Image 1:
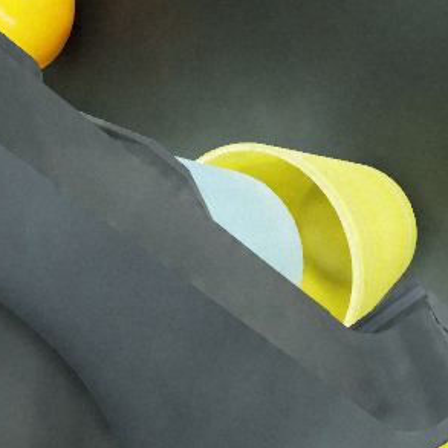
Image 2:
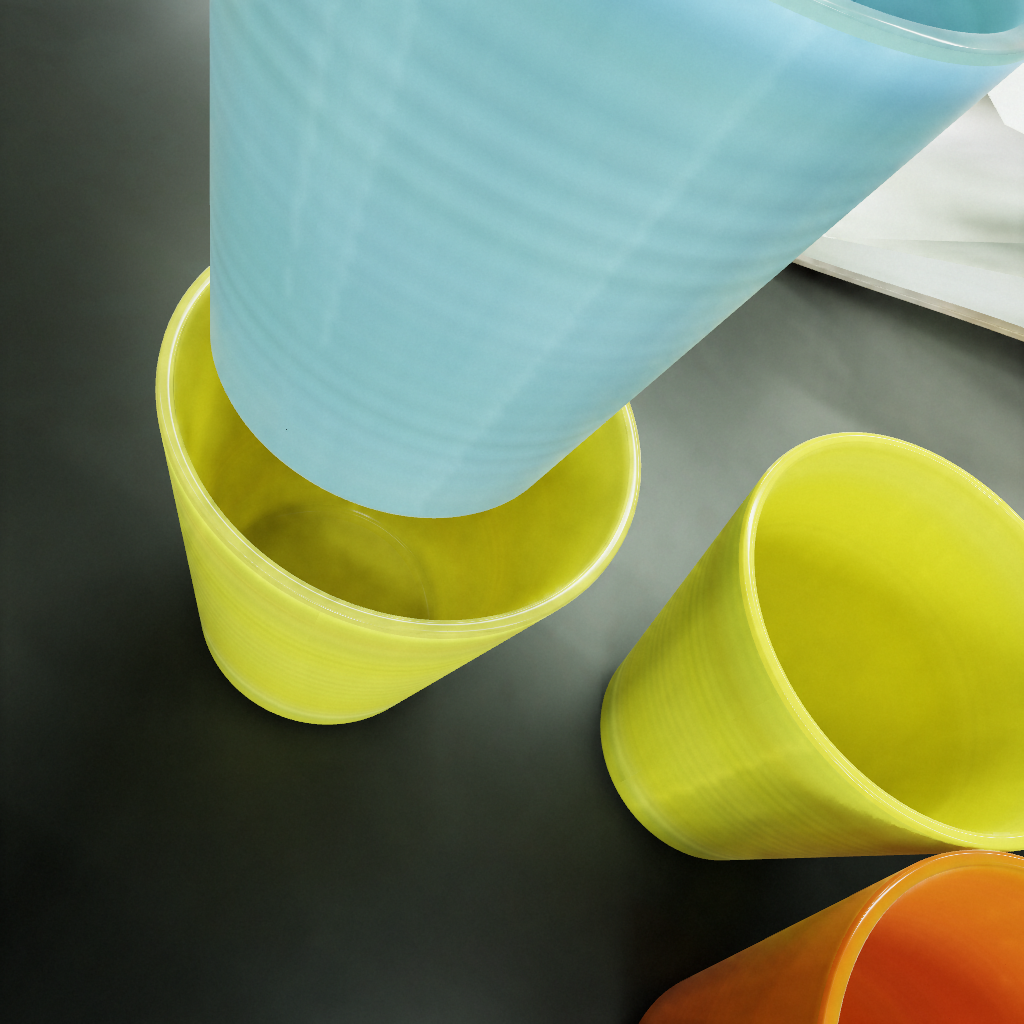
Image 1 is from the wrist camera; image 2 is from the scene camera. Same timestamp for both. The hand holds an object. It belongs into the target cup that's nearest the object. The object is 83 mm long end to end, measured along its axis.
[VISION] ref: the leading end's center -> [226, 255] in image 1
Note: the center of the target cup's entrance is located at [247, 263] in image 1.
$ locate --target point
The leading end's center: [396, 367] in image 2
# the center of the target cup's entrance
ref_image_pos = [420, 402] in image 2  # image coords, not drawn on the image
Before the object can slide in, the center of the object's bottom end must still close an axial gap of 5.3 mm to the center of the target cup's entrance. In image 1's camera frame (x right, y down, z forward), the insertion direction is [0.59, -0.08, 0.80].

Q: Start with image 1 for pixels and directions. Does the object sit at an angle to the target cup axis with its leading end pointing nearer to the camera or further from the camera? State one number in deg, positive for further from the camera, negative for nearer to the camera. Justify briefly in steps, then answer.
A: Leading end at [226, 255]
10 mm back along its center line: [210, 259]
If it were straight, that would be at [208, 260]
The difference has a component of 2.1 px nearer to the camera
At about 2.54 px/mm, that's 2.1 / 2.54 = 0.8 mm
Its tail end leans asin(0.8 / 10) = 5° that way, so its leading end points further from the camera
Final answer: 5
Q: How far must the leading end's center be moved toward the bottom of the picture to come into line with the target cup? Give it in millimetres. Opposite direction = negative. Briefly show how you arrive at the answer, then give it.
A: Leading end at [226, 255], target cup at [247, 263]
Gap along the axis ≈ 5.3 mm
Pushed straight in, it lands at [236, 252]
Its miss has a component of 13.7 px toward the top of the picture
Scale that way ≈ 3.07 px/mm
Offset = 13.7 / 3.07 = 4.5 mm
Final answer: 4.5
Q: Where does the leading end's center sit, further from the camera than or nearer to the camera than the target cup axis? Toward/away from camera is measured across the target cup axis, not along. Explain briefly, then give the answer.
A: Image 1: leading end at [226, 255], target cup at [247, 263]
Image 2: leading end at [396, 367], target cup at [420, 402]
Let g be the gap along the axis, d the offset away from image 1's camera, and s the offset downward in image 1
s ≈ -4.5 mm
In image 1 it looks 5.6 mm out along the axis: 0.57 g + 0.82 d + 0.01 s = 5.6
In image 2 it looks 3.2 mm out along the axis: 0.63 g - 0.64 d - 0.44 s = 3.2
Solving: g = 5.2 mm, d = 3.2 mm
Final answer: further
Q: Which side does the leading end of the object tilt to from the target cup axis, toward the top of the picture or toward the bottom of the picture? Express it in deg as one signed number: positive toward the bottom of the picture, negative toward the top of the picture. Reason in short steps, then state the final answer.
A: Leading end at [226, 255]
10 mm back along its center line: [210, 259]
If it were straight, that would be at [208, 260]
The difference has a component of 0.4 px toward the top of the picture
At about 3.23 px/mm, that's 0.4 / 3.23 = 0.1 mm
Its tail end leans asin(0.1 / 10) = 1° that way, so its leading end points toward the bottom of the picture
Final answer: 1
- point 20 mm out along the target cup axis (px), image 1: [212, 275]
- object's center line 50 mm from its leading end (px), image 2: [533, 81]
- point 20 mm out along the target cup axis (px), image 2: [458, 320]
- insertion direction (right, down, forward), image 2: [-0.35, 0.48, 0.81]
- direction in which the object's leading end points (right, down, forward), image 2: [-0.40, 0.52, 0.76]
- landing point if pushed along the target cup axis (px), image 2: [387, 387]
